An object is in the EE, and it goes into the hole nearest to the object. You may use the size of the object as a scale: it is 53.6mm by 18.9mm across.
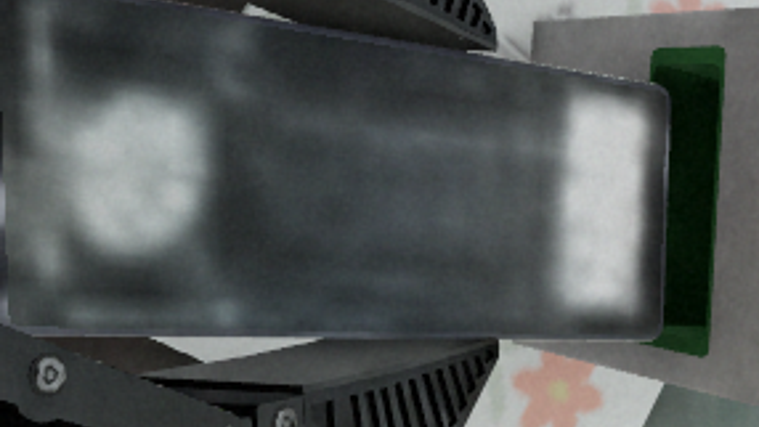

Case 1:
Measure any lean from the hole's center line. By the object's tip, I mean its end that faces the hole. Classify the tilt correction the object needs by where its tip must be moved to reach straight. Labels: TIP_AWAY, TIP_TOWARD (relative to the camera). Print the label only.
TIP_AWAY

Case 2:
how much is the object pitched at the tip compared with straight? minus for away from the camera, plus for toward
+16°

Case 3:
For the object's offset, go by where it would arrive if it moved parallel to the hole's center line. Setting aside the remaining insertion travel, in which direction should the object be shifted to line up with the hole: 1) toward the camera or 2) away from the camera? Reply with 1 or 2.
1

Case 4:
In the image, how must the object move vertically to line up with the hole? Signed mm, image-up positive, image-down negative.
+3.6 mm

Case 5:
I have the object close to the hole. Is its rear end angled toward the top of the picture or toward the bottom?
Bottom

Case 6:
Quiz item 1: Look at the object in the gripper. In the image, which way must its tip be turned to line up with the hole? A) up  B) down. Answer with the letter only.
B
